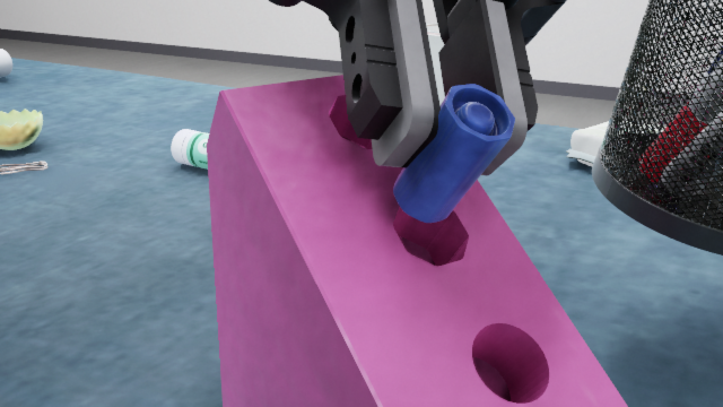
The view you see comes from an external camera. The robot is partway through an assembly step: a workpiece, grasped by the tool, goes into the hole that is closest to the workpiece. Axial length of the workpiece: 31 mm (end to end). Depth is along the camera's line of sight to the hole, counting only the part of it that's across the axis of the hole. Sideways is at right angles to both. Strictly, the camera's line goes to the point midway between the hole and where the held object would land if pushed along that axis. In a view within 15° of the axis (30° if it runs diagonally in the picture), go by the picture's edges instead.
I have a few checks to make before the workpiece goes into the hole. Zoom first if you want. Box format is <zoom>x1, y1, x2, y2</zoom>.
<zoom>240, 50, 490, 300</zoom>
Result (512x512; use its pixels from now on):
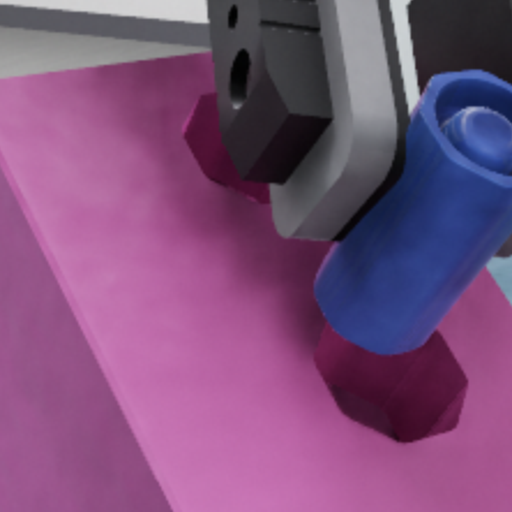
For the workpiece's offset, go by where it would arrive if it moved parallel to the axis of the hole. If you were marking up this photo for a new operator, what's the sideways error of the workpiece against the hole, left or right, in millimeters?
Left, 6.5 mm
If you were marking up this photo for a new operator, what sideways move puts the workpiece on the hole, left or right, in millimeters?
Right, 6.5 mm
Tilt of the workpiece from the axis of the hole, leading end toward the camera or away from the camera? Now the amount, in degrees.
0.0°
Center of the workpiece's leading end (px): (373, 302)
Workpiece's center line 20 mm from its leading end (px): (446, 194)
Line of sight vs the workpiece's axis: 44.4°
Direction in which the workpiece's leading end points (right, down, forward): [-0.33, 0.57, 0.75]
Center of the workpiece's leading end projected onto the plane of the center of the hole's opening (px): (342, 348)
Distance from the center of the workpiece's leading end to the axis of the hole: 6.7 mm
